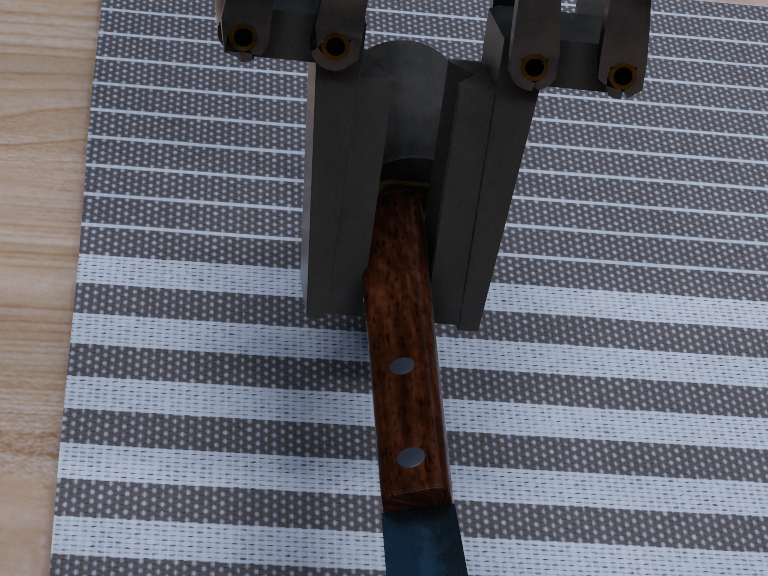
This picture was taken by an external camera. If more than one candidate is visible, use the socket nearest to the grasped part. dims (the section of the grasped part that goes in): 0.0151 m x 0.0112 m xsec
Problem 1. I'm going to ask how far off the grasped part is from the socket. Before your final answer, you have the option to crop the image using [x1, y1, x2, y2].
[270, 100, 520, 350]
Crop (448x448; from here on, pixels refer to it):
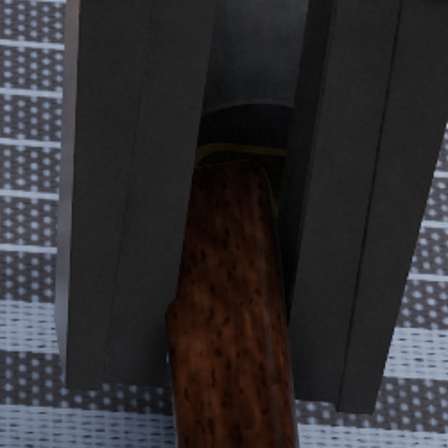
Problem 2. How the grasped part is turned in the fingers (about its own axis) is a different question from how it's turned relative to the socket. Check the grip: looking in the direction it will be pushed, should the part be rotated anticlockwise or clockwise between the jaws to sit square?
It should be rotated clockwise between the jaws.
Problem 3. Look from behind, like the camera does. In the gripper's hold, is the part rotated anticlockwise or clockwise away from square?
It's rotated anticlockwise by 18.7 degrees.
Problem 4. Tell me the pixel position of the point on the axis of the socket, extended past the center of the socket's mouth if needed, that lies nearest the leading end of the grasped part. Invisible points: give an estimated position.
(254, 191)
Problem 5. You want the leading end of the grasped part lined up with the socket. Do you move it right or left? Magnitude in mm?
Right, 5 mm
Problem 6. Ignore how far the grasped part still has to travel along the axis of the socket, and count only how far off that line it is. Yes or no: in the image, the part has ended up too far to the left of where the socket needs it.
Yes
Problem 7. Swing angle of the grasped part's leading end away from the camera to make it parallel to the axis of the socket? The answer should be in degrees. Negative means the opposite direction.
-0.2
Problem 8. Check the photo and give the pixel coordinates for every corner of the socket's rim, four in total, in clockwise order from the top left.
(200, 147), (324, 160), (306, 235), (184, 223)
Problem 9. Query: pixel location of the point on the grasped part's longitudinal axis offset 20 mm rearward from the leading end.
(222, 282)
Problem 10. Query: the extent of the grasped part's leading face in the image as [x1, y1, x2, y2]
[158, 153, 267, 218]
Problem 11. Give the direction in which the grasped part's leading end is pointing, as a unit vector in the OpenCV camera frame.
[-0.06, -0.64, 0.77]
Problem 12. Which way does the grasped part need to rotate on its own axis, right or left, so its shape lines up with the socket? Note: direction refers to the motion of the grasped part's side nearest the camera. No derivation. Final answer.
Right
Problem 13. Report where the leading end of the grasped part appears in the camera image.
(213, 185)
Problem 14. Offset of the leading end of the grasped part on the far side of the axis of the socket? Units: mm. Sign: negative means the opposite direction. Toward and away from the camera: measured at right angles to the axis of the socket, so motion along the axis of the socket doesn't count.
-2
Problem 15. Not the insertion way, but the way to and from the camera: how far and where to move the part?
2 mm farther from the camera
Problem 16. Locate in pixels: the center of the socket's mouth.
(254, 191)
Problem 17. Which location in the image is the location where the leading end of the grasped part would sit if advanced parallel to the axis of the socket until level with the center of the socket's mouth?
(213, 185)
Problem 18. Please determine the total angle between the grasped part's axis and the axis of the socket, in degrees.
0.2 deg
